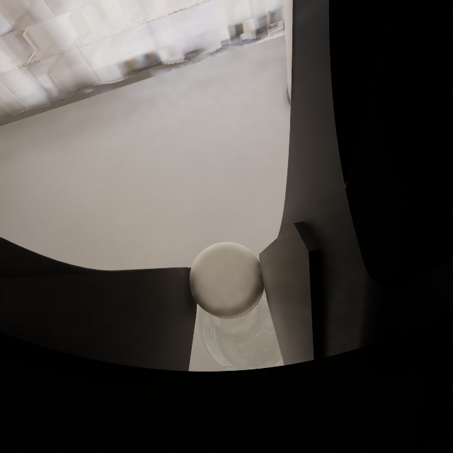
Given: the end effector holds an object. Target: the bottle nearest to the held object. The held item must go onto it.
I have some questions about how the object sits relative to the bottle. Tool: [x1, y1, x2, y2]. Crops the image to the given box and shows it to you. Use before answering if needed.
[170, 210, 300, 340]
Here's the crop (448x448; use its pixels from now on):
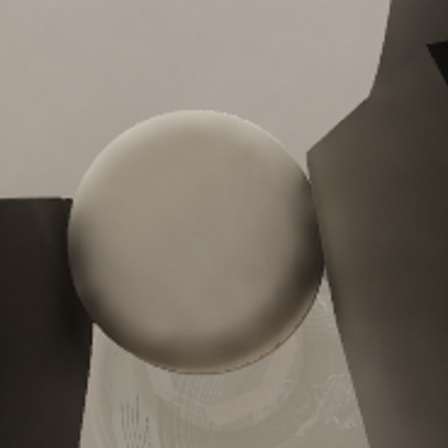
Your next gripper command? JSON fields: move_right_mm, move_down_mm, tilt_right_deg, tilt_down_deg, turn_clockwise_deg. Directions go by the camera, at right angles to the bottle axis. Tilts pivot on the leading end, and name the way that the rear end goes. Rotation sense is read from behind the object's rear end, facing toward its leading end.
{"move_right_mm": -5.4, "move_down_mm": 4.1, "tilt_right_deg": -4, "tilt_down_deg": -6, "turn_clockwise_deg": 0}
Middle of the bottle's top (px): (212, 334)
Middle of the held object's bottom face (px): (203, 247)
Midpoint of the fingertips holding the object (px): (188, 210)
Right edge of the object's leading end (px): (325, 242)
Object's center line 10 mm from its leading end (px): (191, 233)
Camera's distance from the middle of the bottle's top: 15.5 cm
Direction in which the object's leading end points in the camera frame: [0.13, 0.32, 0.94]
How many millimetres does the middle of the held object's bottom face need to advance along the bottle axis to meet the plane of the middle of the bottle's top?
Can't tell exactly when looking along the axis: about 28 to 44 mm. A side view would settle it.
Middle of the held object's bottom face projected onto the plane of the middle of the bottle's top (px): (248, 305)
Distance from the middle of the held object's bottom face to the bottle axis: 6.8 mm
